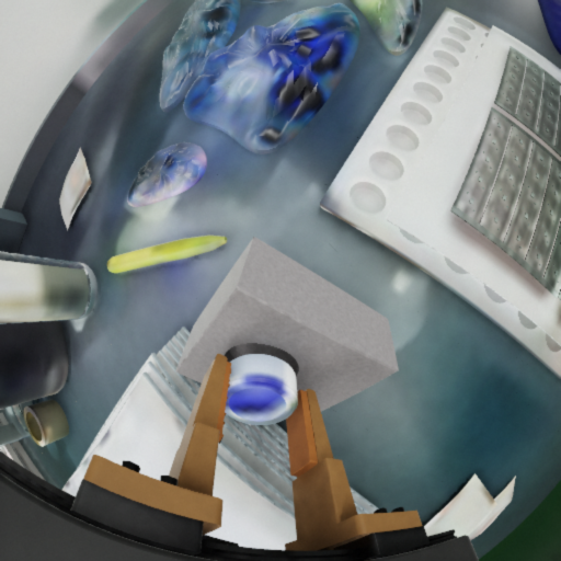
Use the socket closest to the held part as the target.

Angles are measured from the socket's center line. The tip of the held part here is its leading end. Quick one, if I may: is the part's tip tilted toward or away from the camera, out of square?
Away

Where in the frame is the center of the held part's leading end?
[258, 380]

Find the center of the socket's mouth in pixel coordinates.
[260, 366]

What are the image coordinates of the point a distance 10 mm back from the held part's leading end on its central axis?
[257, 398]

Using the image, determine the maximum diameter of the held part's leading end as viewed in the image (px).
74

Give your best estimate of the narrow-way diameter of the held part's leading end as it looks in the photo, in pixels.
48

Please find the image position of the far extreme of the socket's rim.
[257, 384]

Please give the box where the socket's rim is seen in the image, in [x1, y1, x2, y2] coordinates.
[223, 343, 298, 384]

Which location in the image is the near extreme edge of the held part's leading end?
[262, 354]

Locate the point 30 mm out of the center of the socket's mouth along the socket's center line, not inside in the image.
[249, 430]

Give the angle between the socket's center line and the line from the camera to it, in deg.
57.9

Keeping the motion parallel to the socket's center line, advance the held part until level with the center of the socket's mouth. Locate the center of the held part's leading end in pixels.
[261, 366]
